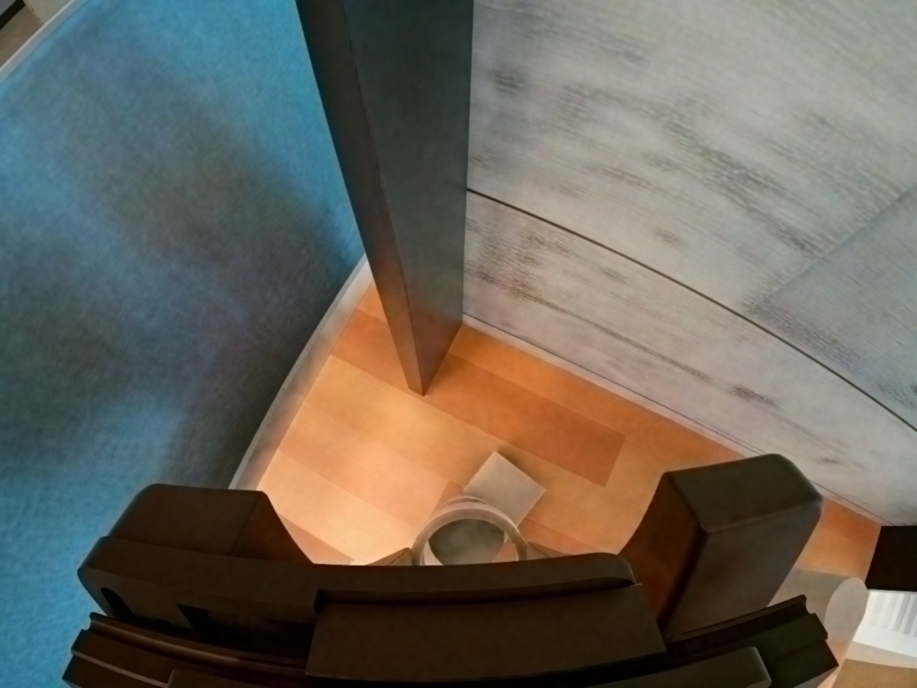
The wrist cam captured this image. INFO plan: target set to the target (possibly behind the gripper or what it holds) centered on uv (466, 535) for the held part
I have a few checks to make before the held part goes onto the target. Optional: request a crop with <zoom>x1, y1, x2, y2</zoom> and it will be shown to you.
<zoom>380, 460, 560, 640</zoom>
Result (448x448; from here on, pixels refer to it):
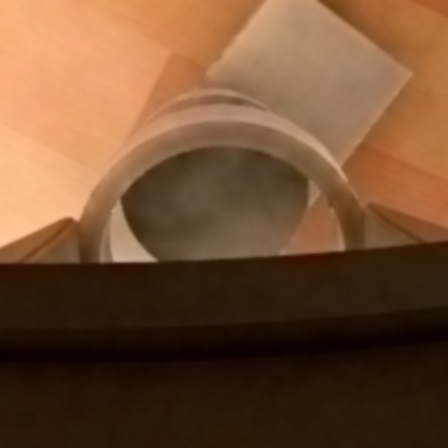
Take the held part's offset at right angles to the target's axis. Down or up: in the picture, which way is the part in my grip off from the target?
down
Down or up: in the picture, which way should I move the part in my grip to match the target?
up
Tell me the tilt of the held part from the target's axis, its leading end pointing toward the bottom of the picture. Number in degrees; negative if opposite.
-6
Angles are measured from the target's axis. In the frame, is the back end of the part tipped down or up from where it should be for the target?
down
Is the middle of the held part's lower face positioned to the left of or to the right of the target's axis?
Right
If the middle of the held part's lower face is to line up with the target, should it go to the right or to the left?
Left
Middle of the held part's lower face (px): [221, 234]
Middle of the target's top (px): [214, 188]
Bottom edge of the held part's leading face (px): [221, 358]
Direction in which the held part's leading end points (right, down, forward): [0.01, 0.20, 0.98]
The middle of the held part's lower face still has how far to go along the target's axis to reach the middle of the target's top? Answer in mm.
Hard to tell when looking along the axis: about 0 to 13 mm. A look from the side would settle it.
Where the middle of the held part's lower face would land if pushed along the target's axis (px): [221, 231]
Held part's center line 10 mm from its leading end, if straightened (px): [222, 246]
